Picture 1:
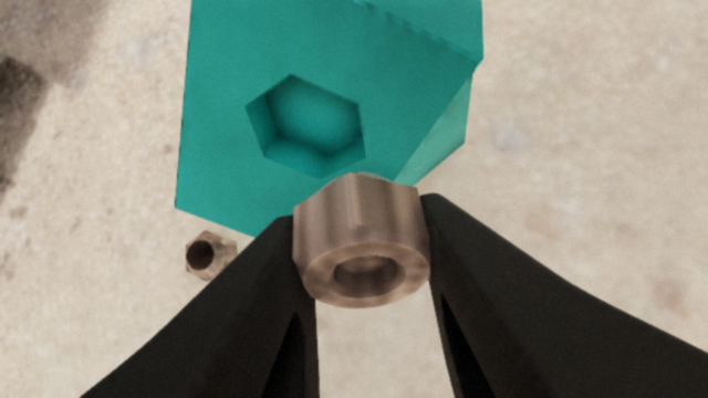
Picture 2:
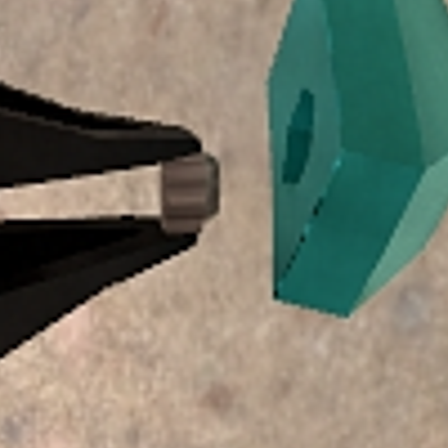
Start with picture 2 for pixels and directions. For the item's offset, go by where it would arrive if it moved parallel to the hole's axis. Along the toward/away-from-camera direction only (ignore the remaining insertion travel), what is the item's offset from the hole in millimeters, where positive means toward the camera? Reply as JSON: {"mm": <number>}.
{"mm": -1}
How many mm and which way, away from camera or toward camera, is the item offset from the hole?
1 mm away from the camera.
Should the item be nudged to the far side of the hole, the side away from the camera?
No
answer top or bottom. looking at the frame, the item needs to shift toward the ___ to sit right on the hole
top
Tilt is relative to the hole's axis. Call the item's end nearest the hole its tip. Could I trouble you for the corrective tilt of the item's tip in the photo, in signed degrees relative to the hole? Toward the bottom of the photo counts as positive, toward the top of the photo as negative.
+14°
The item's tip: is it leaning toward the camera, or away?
toward
